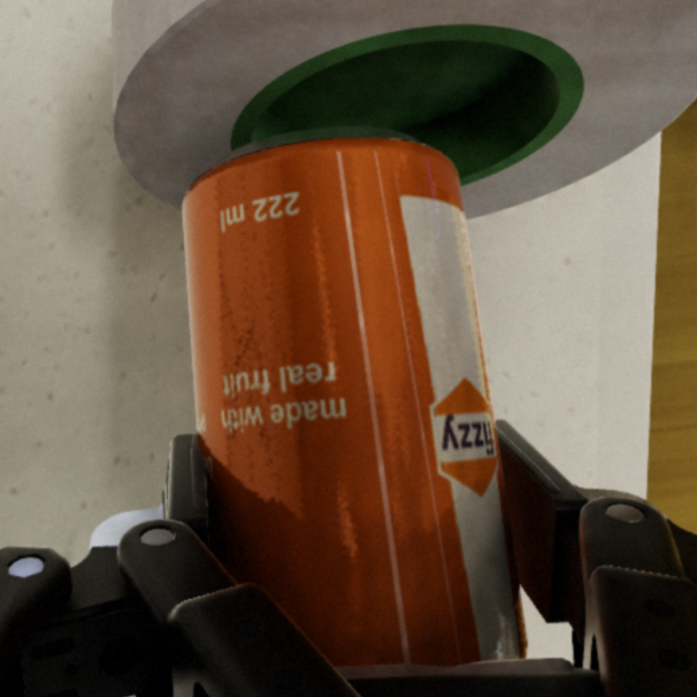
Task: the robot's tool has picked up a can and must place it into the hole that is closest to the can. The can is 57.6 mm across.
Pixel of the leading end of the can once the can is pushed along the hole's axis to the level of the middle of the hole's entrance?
[312, 145]
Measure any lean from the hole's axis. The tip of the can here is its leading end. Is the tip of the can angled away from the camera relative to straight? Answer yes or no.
no
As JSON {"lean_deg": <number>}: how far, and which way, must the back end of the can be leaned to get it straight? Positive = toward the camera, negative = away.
{"lean_deg": 6.9}
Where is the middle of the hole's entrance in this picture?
[399, 132]
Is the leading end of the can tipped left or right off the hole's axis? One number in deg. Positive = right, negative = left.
0.8
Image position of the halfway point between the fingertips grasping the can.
[335, 462]
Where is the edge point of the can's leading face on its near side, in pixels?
[301, 126]
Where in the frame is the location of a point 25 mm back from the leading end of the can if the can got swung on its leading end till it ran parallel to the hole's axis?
[327, 279]
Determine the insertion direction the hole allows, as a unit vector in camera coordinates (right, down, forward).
[-0.06, -0.94, 0.33]
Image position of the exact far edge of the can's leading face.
[324, 200]
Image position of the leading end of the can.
[314, 168]
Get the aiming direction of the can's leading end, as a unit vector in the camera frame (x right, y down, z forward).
[-0.07, -0.97, 0.21]
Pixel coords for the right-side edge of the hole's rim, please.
[557, 106]
